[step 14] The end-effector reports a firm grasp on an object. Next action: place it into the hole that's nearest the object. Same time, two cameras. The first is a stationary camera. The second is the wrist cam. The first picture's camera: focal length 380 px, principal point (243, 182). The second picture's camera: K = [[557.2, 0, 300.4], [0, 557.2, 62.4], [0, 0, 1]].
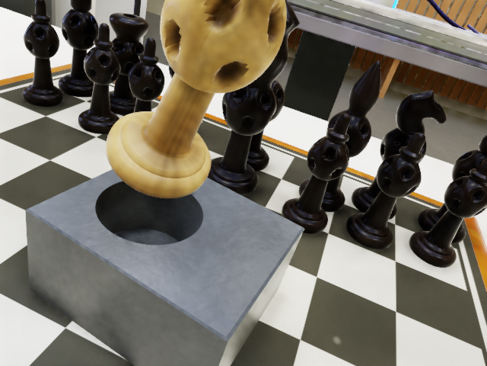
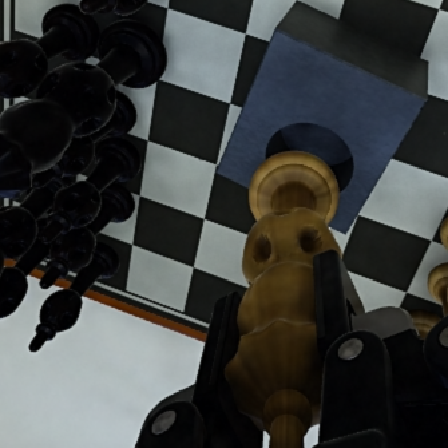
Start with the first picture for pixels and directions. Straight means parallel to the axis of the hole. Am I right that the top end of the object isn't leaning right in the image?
No
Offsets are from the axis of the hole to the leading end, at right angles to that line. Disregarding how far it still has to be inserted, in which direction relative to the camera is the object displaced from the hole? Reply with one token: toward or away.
away
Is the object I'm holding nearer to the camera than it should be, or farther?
It's farther than it should be.
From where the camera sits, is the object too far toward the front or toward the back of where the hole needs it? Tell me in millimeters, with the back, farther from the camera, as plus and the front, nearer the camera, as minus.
+2.0 mm
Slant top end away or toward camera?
away
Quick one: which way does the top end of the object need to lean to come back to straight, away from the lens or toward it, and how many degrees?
Away from the lens, 15°
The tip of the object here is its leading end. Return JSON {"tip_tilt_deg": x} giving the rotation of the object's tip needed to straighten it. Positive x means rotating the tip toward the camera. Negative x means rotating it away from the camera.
{"tip_tilt_deg": 15}
